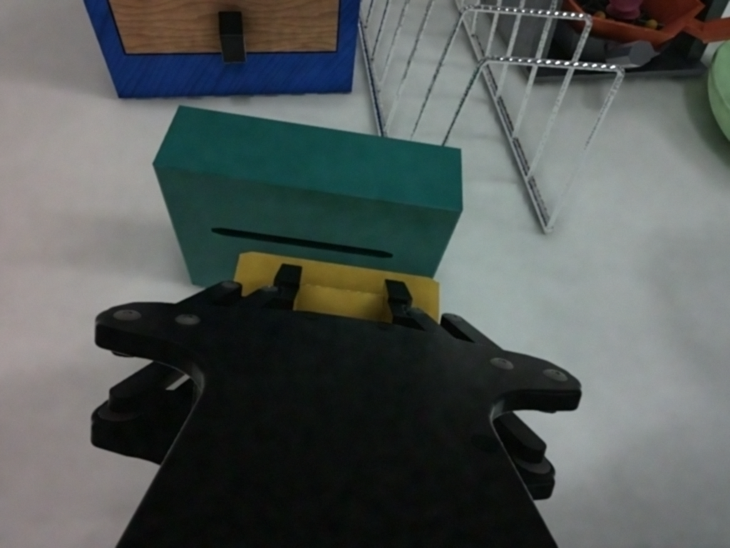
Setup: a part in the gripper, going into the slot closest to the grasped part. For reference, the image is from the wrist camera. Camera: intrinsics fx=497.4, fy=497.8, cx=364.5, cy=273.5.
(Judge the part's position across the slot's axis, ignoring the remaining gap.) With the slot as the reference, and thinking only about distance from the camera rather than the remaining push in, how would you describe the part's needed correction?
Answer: Further from the camera

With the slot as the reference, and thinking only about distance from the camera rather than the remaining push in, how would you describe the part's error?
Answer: Closer to the camera than the target

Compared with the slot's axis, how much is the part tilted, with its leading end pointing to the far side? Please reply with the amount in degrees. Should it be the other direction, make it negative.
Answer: -6

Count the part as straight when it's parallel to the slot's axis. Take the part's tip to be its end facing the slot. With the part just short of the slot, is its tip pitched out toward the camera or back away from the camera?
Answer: Out toward the camera

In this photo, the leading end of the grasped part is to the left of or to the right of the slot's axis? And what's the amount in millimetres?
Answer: Right, 15.7 mm

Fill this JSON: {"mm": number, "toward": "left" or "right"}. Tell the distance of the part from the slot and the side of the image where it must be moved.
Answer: {"mm": 15.7, "toward": "left"}
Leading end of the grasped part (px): (341, 267)
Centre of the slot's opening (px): (302, 243)
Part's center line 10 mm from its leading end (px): (338, 292)
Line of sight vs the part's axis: 62°
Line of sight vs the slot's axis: 54°
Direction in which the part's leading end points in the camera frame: [0.09, -0.88, 0.46]

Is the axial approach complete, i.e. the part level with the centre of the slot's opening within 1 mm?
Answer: No
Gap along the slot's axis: 17.6 mm
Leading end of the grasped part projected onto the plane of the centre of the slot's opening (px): (347, 228)
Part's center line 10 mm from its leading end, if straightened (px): (338, 291)
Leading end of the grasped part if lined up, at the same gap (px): (295, 280)
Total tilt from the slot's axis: 6°
